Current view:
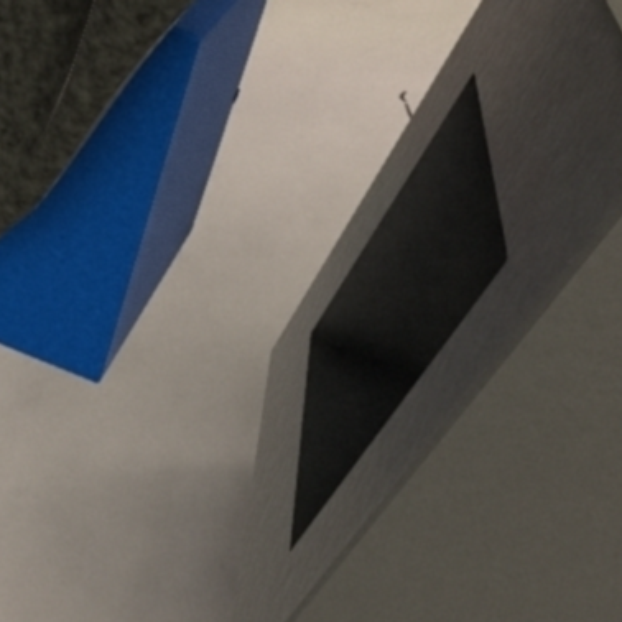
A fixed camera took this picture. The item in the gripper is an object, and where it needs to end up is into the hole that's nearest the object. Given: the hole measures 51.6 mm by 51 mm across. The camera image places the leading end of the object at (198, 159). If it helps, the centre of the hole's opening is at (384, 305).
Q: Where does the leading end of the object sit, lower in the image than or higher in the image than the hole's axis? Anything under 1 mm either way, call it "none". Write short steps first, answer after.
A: Leading end at (198, 159), hole at (384, 305)
Gap along the axis ≈ 30.7 mm
Pushed straight in, it lands at (392, 248)
Its miss has a component of 55.0 px up in the image
Scale that way ≈ 7.19 px/mm
Offset = 55.0 / 7.19 = 7.6 mm
Answer: Higher

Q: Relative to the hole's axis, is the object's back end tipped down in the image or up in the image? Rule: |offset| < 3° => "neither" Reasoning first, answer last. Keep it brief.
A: Leading end at (198, 159)
10 mm back along its center line: (132, 132)
If it were straight, that would be at (132, 129)
The difference has a component of 3.0 px down in the image
At about 7.35 px/mm, that's 3.0 / 7.35 = 0.4 mm
Its back end leans asin(0.4 / 10) = 2° that way, so its leading end points up in the image
Answer: neither

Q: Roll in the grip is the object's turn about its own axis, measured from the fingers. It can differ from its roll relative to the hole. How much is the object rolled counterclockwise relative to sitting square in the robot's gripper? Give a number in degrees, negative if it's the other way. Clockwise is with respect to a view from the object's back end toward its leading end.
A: 2

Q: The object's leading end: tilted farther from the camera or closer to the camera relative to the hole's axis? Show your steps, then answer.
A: If it were straight, the object would be seen about 87° from end-on
It's seen about 97° from end-on
Its back end leans 97 - 87 = 10° farther from the camera, so its leading end points closer to the camera
Answer: Closer

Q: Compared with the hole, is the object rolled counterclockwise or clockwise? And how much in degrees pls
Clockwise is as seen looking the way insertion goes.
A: 1° counterclockwise

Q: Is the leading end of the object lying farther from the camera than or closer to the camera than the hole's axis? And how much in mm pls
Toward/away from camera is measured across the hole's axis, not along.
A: 8.9 mm farther

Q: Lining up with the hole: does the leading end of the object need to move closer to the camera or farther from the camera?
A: Closer
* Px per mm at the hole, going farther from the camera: 2.0
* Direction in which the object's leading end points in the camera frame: [0.93, 0.38, 0.00]
